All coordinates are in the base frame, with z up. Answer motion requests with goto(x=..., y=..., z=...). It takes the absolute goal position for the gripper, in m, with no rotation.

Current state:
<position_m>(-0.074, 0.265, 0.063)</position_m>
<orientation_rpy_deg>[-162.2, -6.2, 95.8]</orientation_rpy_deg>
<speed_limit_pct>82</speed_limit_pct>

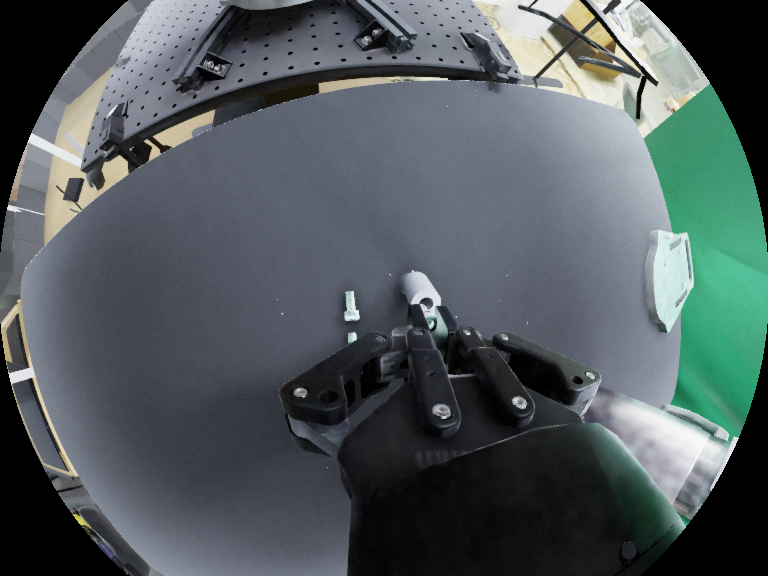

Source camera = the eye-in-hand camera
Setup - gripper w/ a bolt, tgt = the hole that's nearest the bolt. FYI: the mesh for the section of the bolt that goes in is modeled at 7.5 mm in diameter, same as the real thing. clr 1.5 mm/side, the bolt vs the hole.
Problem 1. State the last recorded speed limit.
82%

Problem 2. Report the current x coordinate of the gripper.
-0.074
